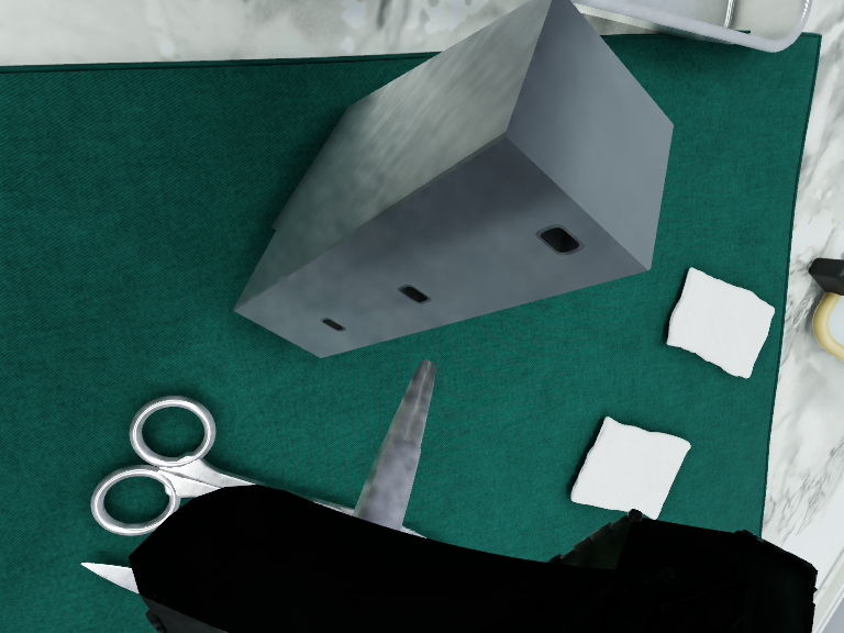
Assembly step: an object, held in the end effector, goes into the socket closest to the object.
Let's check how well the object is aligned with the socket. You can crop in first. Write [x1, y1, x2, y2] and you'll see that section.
[280, 270, 560, 550]
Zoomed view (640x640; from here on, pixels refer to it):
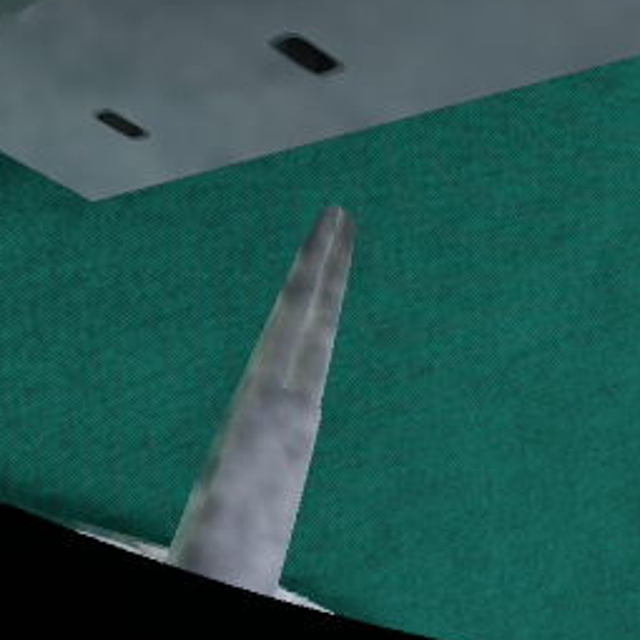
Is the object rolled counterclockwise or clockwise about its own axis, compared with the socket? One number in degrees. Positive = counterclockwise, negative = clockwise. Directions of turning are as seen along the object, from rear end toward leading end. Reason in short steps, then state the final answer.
Across its leading end, its midline runs from (323,202) to (355,220)
Matched to the socket, that would run from (326,199) to (352,222)
So it's rolled about 16° counterclockwise
Answer: +16
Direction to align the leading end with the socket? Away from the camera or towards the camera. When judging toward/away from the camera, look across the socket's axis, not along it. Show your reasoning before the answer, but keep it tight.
Leading end at (339,211), socket at (306,55)
Gap along the axis ≈ 15.7 mm
Pushed straight in, it lands at (392,57)
Its miss has a component of 27.2 px towards the camera
Scale that way ≈ 4.91 px/mm
Offset = 27.2 / 4.91 = 5.5 mm
Answer: Away
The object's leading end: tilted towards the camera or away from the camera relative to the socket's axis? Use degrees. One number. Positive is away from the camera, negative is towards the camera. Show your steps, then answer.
If it were straight, the object would be seen about 70° from end-on
It's seen about 49° from end-on
Its rear end leans 70 - 49 = 21° towards the camera, so its leading end points away from the camera
Answer: +21
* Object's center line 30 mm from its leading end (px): (233,528)
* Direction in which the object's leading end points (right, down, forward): [0.25, -0.65, 0.71]
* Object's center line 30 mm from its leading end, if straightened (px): (217,565)
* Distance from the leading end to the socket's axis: 9.4 mm
